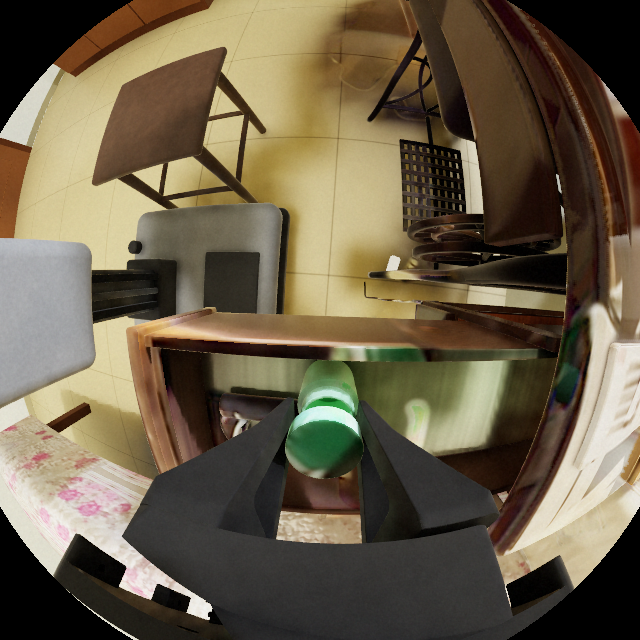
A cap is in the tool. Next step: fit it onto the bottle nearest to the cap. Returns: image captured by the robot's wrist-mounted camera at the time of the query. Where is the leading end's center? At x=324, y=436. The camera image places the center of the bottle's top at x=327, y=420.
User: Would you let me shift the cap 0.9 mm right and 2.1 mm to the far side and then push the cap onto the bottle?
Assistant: Not yet. That move goes the wrong way. Shift the cap 0.9 mm right and 2.1 mm to the near side. Then slide it straight on.
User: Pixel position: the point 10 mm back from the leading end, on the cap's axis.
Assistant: x=324, y=451
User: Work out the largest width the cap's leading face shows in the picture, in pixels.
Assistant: 72
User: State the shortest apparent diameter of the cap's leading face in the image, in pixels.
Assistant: 57
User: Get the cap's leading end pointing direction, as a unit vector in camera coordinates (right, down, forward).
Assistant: [0.03, -0.15, 0.99]
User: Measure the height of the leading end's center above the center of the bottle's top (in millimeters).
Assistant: 9.4
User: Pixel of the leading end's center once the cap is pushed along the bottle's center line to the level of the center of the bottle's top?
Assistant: x=325, y=424
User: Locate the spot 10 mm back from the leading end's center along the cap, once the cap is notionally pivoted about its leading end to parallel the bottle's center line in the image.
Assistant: x=323, y=451
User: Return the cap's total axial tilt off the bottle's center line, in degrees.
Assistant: 1
